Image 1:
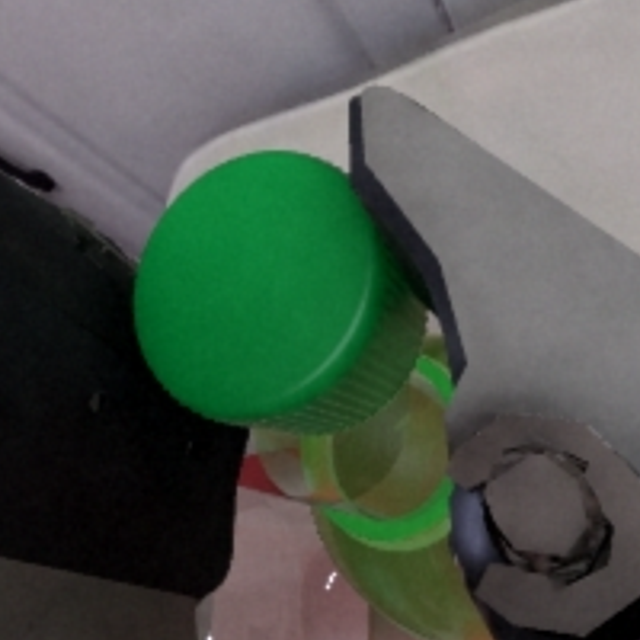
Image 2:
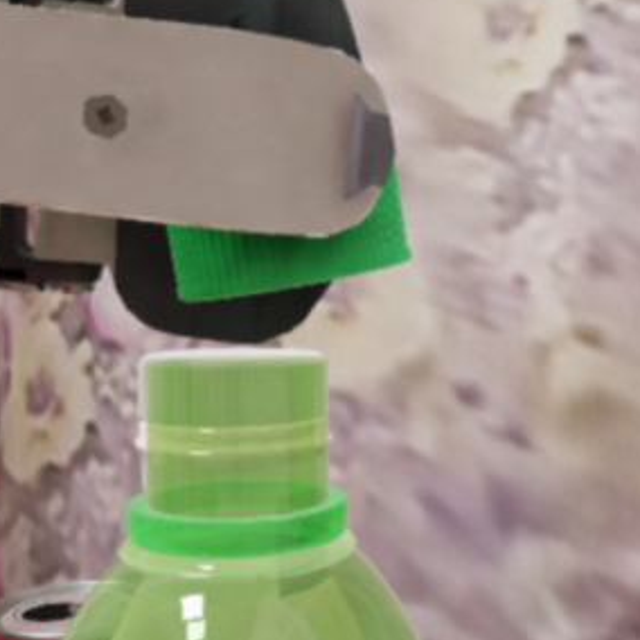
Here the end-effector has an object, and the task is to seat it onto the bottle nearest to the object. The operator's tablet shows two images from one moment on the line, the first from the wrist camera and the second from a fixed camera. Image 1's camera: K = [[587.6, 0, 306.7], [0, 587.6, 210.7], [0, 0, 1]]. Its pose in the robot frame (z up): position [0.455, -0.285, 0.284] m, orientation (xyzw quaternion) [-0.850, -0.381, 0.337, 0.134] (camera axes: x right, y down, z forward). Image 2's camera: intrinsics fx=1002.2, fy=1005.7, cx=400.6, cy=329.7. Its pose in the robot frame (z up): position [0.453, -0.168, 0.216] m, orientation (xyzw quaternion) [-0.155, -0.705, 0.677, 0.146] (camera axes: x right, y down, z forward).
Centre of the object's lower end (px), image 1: (314, 313)
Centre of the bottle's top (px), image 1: (378, 435)
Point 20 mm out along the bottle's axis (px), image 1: (324, 407)
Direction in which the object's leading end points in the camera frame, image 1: [0.38, 0.37, 0.85]
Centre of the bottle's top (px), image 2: (239, 497)
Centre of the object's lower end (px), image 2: (297, 280)
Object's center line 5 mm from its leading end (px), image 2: (290, 243)
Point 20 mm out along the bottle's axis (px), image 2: (237, 355)
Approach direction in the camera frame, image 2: [0.00, 1.00, 0.04]
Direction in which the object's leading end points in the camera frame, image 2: [0.17, 0.98, 0.12]
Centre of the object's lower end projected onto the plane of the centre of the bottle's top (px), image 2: (299, 505)
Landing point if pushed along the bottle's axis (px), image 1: (395, 375)
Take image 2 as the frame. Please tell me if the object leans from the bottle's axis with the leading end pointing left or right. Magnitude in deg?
10° right
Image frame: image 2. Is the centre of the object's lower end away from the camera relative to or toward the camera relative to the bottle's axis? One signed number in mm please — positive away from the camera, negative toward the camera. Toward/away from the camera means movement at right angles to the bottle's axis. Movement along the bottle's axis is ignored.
-6.4
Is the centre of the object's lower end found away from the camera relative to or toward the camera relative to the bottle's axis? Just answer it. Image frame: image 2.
Toward
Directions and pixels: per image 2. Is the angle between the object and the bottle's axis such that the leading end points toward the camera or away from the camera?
Away
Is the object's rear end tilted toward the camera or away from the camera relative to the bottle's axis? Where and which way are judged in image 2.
Toward
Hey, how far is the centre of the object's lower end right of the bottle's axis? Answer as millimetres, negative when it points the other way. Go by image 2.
8.2
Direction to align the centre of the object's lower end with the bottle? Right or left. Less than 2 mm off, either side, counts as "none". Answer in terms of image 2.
Left
